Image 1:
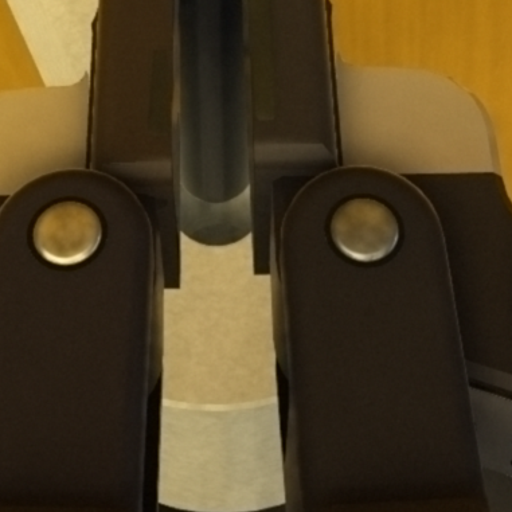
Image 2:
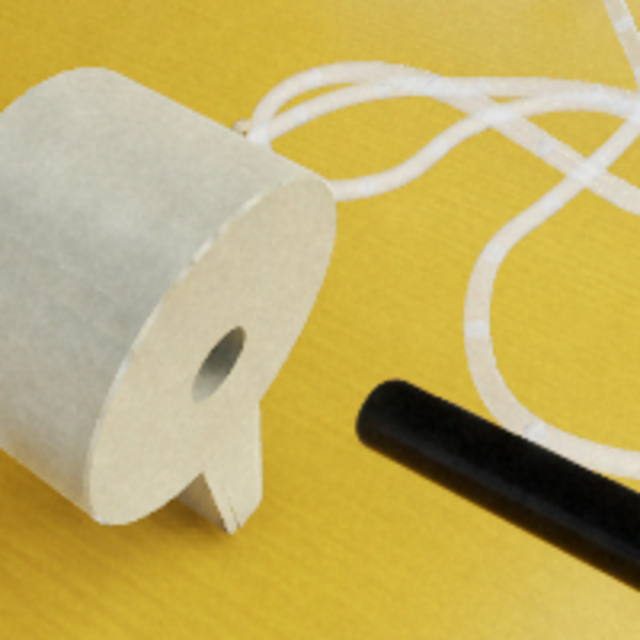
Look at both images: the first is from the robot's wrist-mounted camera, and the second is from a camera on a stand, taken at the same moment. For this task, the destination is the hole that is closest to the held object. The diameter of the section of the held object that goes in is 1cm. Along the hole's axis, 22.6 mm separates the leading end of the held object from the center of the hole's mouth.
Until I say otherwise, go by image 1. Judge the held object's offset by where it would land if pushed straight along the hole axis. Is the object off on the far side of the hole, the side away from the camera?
No
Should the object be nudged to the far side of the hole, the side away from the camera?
Yes
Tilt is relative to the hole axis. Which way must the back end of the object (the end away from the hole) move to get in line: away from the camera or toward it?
Away from the camera
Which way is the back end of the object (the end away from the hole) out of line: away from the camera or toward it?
Toward it
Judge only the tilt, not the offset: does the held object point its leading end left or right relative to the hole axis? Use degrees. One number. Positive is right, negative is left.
-1
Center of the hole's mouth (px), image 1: [216, 204]
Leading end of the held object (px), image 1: [215, 174]
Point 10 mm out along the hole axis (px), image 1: [214, 167]
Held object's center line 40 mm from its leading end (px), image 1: [211, 14]
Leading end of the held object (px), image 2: [367, 405]
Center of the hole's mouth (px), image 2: [218, 365]
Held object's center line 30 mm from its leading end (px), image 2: [594, 520]
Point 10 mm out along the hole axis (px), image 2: [273, 400]
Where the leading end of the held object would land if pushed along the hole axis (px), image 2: [229, 322]
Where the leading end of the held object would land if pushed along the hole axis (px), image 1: [220, 260]
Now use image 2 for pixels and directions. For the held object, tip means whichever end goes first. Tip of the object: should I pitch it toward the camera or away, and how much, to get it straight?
Toward, 5°
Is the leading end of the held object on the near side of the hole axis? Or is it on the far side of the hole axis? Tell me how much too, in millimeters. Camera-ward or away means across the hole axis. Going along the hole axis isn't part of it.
Near side, 6 mm
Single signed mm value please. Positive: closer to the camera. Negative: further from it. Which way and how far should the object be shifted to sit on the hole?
-6
